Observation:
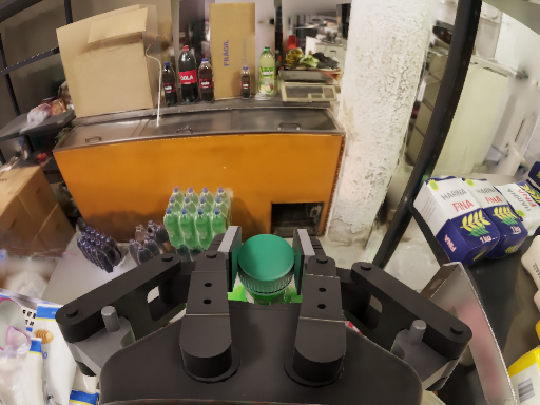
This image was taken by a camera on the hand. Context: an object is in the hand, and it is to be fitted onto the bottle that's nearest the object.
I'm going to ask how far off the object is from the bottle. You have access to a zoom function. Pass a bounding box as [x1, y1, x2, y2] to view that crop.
[220, 220, 330, 330]
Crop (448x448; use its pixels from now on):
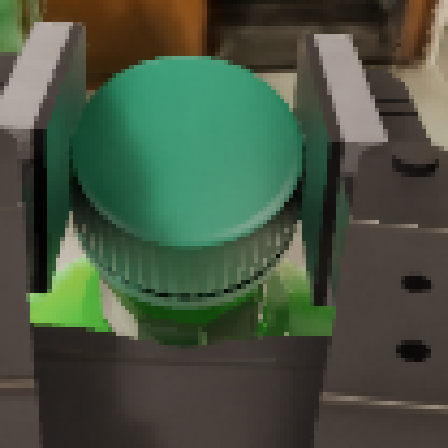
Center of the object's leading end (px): (185, 207)
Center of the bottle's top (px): (186, 259)
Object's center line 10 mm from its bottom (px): (186, 169)
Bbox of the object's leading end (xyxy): [72, 117, 296, 308]
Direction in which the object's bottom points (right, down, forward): [-0.03, 0.71, 0.70]
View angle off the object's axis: 31°
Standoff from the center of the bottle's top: 13 mm
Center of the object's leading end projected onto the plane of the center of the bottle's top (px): (184, 257)
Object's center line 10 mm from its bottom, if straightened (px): (185, 164)
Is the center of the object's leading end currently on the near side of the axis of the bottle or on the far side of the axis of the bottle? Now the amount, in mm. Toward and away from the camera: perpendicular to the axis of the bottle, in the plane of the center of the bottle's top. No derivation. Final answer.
0 mm
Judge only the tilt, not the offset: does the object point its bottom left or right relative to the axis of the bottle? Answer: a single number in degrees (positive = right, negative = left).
-1
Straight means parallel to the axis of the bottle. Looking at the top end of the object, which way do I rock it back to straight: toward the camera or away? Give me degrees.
Away from the camera, 4°
